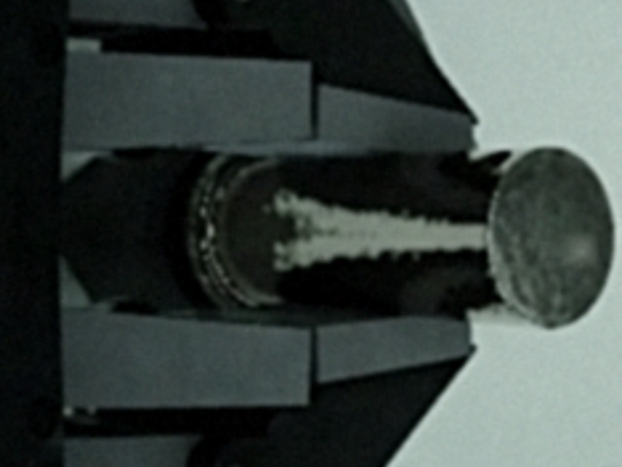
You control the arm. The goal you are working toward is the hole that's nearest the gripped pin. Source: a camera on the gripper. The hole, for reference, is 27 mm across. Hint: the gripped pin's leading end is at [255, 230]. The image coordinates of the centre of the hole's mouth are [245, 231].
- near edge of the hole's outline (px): [164, 217]
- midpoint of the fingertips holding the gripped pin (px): [382, 233]
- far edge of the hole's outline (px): [320, 243]
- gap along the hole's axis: 2 mm
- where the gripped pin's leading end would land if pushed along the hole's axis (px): [251, 229]
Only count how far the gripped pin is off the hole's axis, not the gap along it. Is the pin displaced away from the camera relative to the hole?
Yes
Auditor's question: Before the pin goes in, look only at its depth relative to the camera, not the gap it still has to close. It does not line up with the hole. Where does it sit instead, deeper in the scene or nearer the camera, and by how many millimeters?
Deeper in the scene, 1 mm
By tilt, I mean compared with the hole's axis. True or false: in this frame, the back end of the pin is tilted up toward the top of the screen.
True
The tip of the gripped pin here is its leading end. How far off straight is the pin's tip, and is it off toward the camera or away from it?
2°, toward the camera
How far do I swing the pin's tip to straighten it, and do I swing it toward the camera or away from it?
2°, away from the camera
